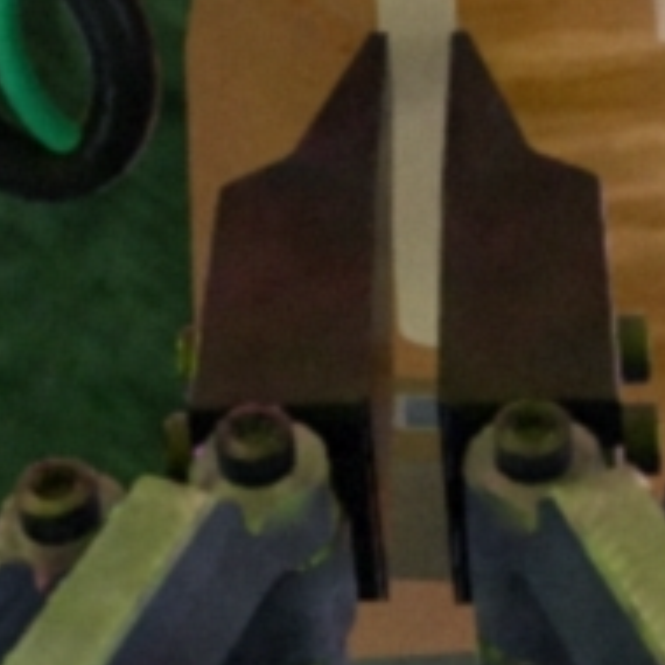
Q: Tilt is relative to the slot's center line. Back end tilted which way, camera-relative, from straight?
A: Away from the camera.
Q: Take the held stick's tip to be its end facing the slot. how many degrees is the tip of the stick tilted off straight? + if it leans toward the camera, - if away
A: +6°
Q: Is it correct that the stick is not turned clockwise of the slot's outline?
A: Yes
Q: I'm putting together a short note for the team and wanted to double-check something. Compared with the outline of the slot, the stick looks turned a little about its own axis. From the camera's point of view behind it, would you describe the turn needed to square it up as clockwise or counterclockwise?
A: Clockwise
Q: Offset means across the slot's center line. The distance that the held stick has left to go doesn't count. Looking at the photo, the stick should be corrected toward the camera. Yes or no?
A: Yes
